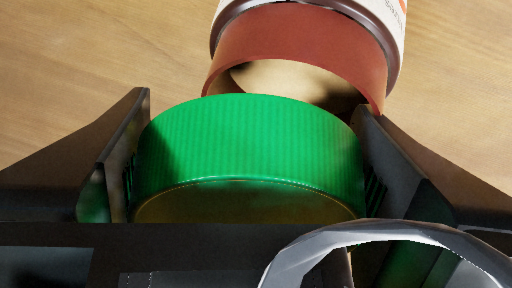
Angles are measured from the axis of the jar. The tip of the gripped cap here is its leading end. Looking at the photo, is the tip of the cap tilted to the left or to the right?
To the left.
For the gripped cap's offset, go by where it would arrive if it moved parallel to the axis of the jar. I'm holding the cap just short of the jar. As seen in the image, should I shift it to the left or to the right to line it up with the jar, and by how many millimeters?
To the right, 8.8 mm
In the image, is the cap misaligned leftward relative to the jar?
Yes
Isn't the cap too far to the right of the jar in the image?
No
